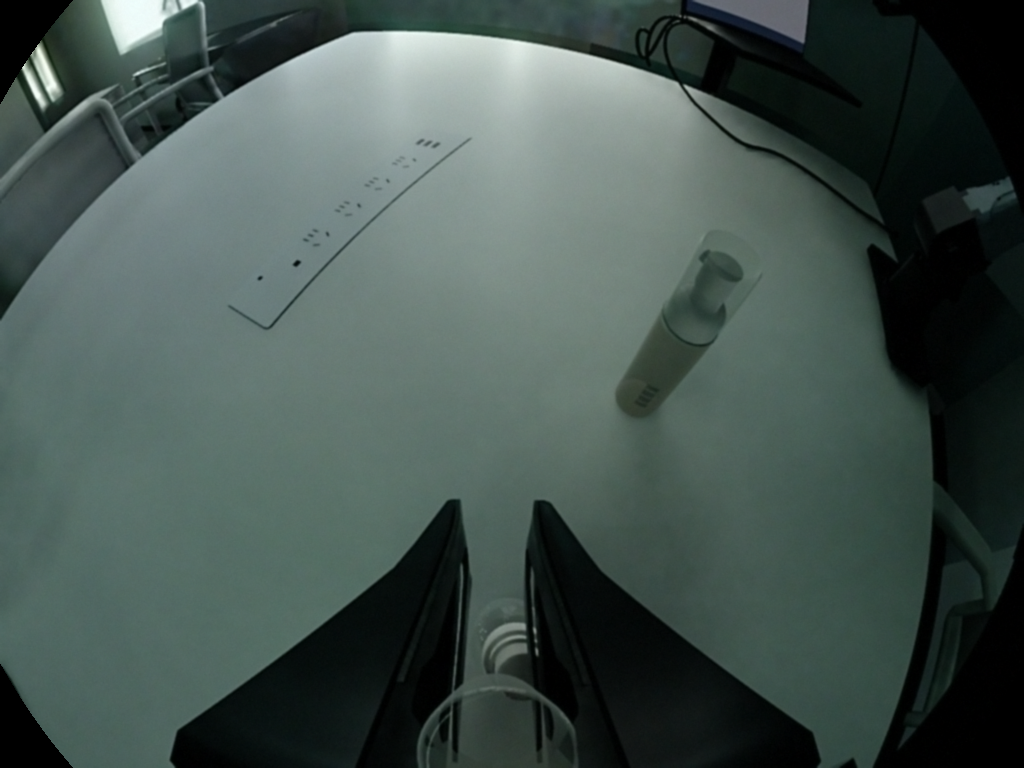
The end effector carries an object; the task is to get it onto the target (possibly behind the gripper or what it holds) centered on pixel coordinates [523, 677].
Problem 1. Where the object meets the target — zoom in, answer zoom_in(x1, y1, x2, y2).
zoom_in(440, 608, 600, 768)
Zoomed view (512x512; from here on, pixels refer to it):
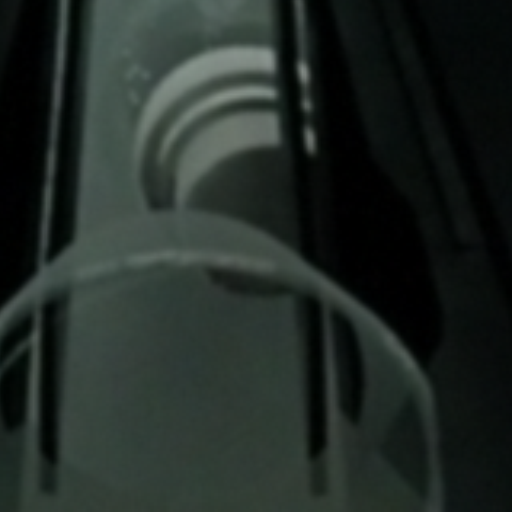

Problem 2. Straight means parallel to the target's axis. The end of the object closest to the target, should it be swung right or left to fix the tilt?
It should be swung right.

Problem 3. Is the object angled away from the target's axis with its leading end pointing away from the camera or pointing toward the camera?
away

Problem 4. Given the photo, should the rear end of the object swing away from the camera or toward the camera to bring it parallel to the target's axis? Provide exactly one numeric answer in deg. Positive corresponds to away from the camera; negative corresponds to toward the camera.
+11

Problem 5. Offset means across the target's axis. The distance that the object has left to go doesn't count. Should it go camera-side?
Yes.
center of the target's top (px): (267, 223)
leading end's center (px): (177, 356)
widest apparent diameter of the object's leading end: 329 px
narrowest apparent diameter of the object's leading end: 287 px
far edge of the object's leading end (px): (201, 497)
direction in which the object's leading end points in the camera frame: [-0.05, 0.63, 0.78]
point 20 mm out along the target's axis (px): (291, 294)
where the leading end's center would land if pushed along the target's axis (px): (176, 329)
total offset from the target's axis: 11.7 mm
